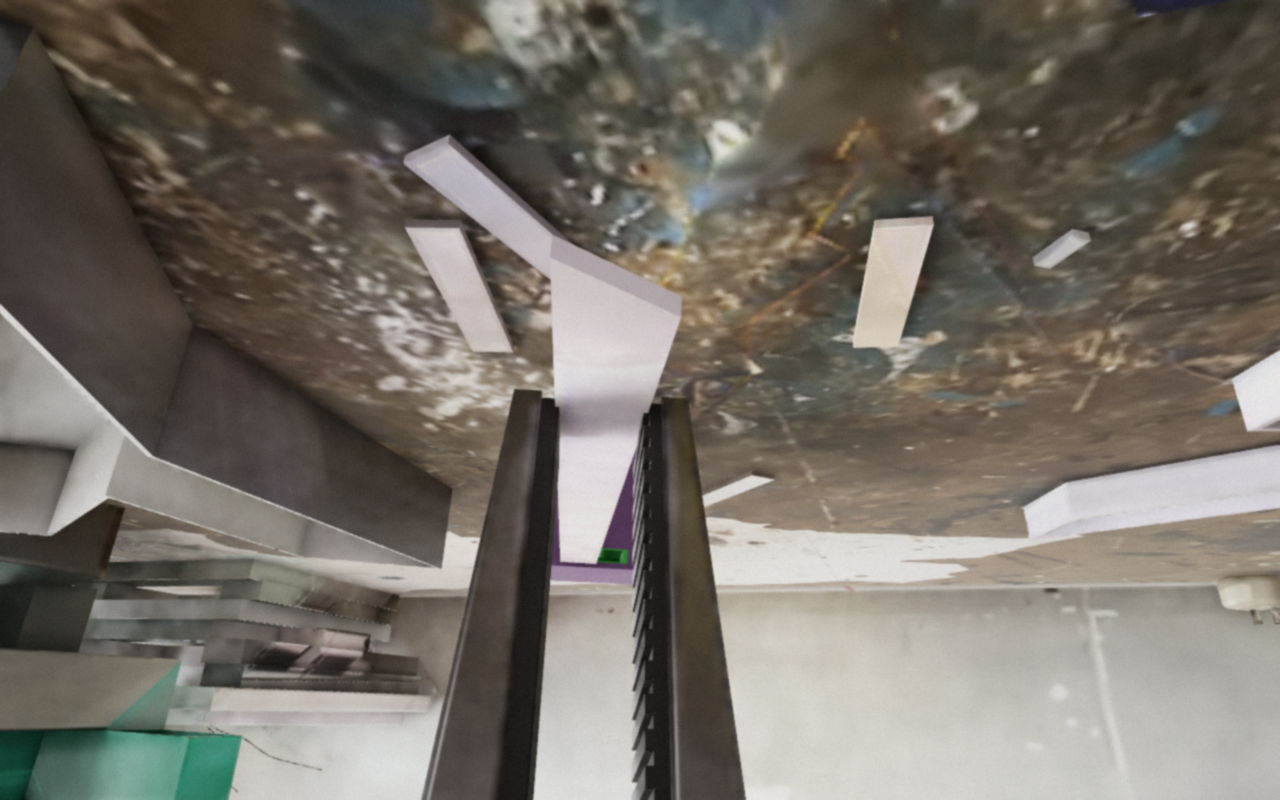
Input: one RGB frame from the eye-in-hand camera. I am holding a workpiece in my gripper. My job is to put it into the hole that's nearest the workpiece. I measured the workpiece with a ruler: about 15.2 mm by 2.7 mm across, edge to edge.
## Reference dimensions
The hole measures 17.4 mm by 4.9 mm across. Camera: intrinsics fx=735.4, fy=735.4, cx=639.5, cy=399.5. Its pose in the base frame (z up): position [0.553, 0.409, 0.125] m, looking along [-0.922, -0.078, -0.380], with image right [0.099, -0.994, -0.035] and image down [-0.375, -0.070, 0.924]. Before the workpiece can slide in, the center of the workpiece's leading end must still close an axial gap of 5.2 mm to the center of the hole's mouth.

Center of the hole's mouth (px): (602, 555)
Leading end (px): (578, 559)
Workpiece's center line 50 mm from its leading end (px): (581, 542)
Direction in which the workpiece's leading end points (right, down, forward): [-0.10, 0.33, 0.94]
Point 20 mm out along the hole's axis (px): (605, 546)
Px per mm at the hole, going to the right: 2.3
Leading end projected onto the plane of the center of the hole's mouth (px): (578, 561)

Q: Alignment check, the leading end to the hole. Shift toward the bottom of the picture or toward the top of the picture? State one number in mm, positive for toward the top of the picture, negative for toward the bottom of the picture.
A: +3

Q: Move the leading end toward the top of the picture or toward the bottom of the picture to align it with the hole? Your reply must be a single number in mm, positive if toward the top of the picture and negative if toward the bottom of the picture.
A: +3

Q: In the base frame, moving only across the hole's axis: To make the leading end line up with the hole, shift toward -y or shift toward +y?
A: -y

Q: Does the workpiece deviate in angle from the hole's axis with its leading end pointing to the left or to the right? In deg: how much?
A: 0°

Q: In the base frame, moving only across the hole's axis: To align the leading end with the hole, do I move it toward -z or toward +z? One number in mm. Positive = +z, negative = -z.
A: -3

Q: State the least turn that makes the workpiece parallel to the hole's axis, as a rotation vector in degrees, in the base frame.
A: [0, 3, 0]

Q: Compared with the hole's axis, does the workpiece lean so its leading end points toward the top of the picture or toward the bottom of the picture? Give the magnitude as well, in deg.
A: Up, 3°

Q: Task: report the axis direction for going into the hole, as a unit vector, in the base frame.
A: [-1.00, 0.00, 0.00]
